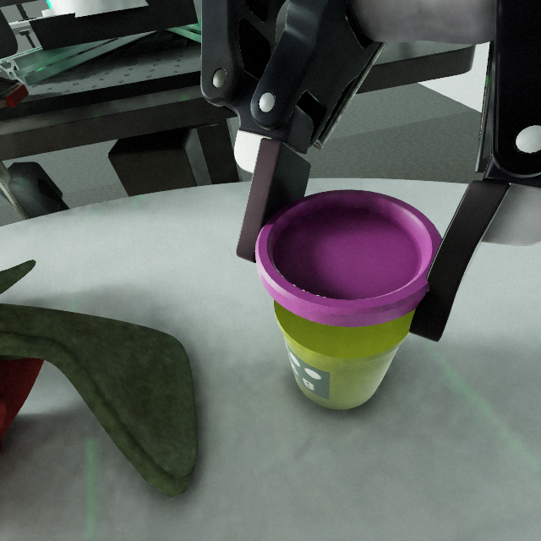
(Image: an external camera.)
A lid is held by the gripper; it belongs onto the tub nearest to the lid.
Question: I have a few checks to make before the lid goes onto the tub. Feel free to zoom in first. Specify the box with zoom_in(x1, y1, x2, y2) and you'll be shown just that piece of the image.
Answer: zoom_in(251, 130, 541, 420)
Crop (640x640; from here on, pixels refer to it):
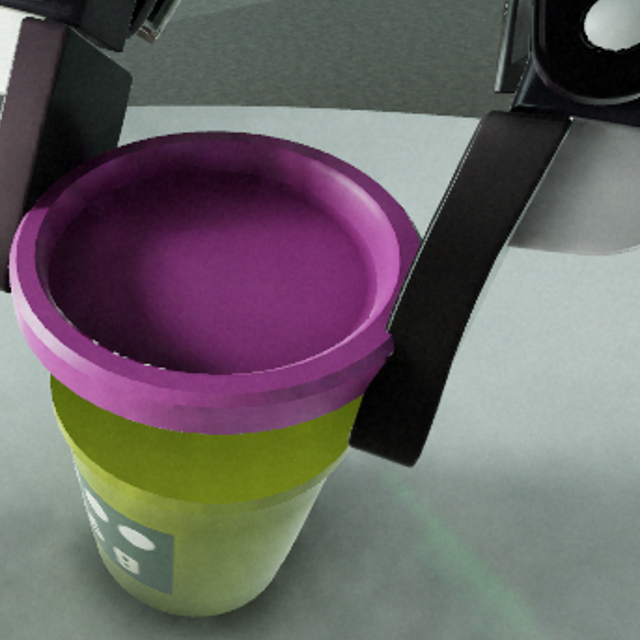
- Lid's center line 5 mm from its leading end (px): (206, 246)
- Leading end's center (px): (204, 275)
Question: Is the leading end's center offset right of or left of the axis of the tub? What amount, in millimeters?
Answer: 0.1 mm left
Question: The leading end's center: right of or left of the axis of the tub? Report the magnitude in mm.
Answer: 0.1 mm left
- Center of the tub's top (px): (202, 366)
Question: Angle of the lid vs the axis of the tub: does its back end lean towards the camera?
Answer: Yes
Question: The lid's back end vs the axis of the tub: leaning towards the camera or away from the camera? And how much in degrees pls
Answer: 2° towards
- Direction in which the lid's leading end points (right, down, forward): [0.12, 0.70, 0.71]
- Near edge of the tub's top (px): (197, 504)
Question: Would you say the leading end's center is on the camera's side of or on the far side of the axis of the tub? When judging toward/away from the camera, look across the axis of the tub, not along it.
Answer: Camera's side
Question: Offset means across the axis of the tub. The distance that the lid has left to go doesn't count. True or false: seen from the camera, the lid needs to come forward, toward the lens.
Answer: False
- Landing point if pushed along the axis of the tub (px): (201, 377)
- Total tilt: 2°
